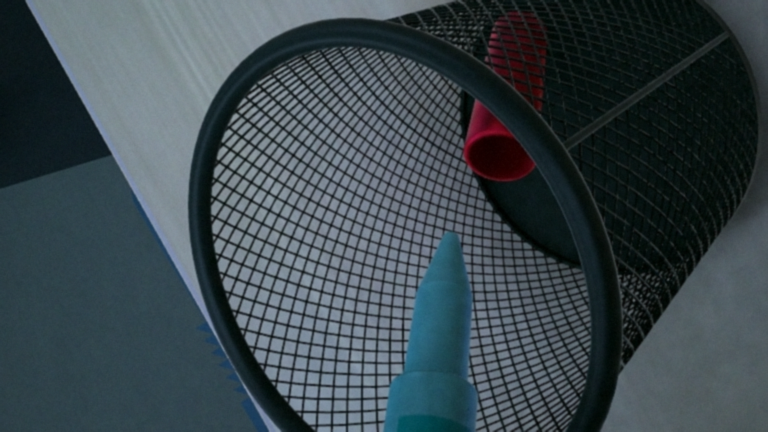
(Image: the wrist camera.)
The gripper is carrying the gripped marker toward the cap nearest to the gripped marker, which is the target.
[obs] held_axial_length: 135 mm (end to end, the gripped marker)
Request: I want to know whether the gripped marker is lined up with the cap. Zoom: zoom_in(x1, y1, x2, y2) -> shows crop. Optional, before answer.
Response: zoom_in(290, 60, 650, 420)
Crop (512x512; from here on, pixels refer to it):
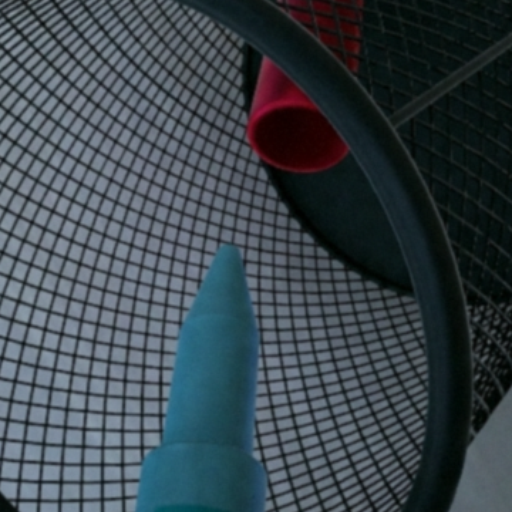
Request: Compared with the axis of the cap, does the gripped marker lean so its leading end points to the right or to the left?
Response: Left
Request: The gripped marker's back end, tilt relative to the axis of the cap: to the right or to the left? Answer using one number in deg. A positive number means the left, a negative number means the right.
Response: -4
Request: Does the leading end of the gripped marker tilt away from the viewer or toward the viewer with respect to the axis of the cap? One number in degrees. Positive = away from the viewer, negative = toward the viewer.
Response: -1
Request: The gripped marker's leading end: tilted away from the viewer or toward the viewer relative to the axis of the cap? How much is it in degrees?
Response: Toward, 1°
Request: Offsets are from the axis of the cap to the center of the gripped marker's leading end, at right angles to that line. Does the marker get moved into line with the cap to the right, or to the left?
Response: right
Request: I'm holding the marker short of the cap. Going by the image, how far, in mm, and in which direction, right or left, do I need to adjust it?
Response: 7.3 mm, right
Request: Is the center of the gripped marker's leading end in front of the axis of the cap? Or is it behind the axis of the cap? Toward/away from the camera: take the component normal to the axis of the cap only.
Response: In front
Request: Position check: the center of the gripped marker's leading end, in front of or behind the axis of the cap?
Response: In front
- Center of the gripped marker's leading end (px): [229, 248]
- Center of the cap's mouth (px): [298, 138]
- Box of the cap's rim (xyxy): [254, 107, 342, 168]
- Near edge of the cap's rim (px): [304, 107]
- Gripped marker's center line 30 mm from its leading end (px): [208, 434]
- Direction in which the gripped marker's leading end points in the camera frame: [0.13, -0.79, 0.60]
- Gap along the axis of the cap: 26.0 mm
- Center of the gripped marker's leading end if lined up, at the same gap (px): [277, 269]
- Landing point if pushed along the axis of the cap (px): [254, 119]
